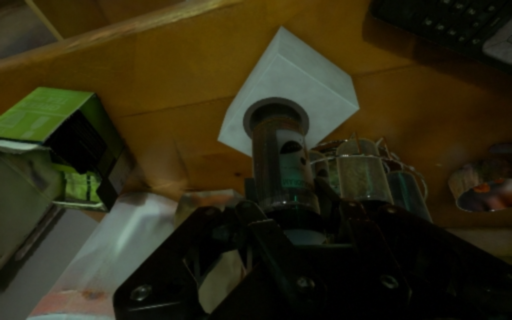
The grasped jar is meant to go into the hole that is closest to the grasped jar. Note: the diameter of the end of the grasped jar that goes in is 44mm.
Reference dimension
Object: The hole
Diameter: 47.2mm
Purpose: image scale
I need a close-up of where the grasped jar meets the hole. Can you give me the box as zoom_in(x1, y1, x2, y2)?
zoom_in(170, 60, 410, 300)
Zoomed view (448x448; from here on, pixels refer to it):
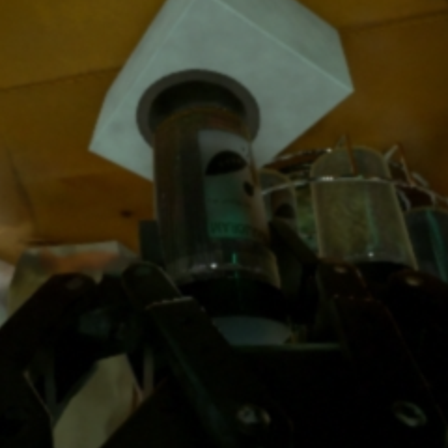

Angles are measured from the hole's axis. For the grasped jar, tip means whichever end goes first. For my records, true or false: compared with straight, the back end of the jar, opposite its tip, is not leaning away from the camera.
False

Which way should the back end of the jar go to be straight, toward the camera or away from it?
Toward the camera, by 4°.

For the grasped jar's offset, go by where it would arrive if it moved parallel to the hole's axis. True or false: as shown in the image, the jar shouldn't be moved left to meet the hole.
False

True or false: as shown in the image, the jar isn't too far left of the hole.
True

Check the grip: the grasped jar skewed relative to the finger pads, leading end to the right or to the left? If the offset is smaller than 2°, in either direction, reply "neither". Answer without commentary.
neither

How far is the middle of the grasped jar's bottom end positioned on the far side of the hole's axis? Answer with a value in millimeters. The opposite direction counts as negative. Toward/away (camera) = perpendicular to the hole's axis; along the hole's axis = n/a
0
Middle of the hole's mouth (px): (197, 122)
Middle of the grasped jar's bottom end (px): (200, 139)
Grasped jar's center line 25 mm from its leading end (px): (205, 183)
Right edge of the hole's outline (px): (247, 126)
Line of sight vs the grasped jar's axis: 47°
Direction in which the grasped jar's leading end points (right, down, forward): [-0.03, -0.80, 0.60]
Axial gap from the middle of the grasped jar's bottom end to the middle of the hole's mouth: 11 mm
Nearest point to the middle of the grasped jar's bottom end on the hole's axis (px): (195, 138)
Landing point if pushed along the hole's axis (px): (201, 123)
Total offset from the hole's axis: 2 mm
